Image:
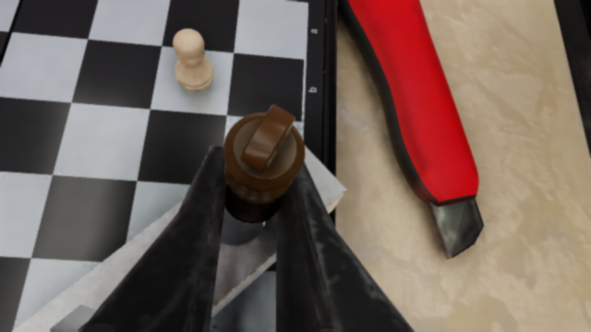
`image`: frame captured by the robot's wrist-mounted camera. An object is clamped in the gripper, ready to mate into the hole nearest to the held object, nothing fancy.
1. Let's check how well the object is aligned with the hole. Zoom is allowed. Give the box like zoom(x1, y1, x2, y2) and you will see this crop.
zoom(150, 40, 370, 260)
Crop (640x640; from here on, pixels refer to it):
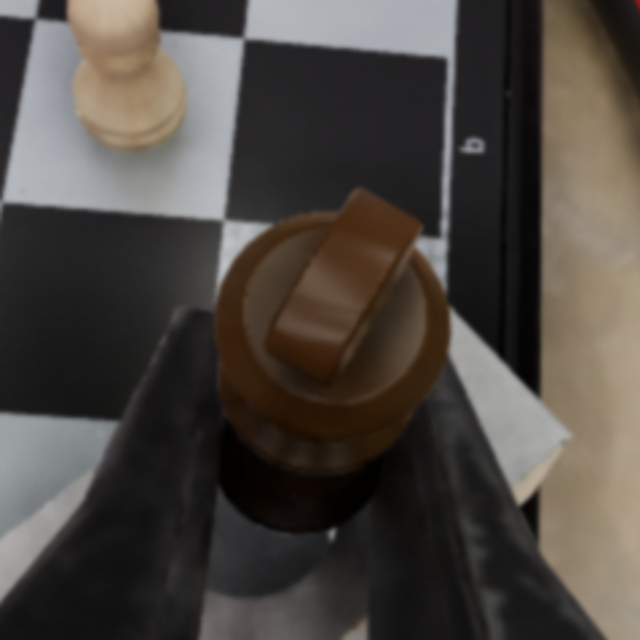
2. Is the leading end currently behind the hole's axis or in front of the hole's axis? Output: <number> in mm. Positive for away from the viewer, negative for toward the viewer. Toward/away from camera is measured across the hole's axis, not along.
+2.9
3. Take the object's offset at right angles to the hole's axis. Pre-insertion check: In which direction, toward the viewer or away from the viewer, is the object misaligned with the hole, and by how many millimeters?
Away from the viewer, 2.9 mm
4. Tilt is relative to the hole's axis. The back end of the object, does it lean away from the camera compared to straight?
No
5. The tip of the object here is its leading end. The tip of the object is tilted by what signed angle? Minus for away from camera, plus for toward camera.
-5°
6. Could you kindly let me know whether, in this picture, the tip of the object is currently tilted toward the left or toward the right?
The tip is tilted toward the left.
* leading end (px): [297, 454]
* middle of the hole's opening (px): [248, 509]
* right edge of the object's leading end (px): [381, 451]
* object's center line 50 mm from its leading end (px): [342, 293]
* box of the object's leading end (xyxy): [212, 373, 380, 538]
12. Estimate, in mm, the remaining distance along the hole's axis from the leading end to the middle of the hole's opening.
Unclear when looking along the axis: about 7 to 22 mm. A look from the side would help.
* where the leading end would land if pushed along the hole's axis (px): [296, 481]
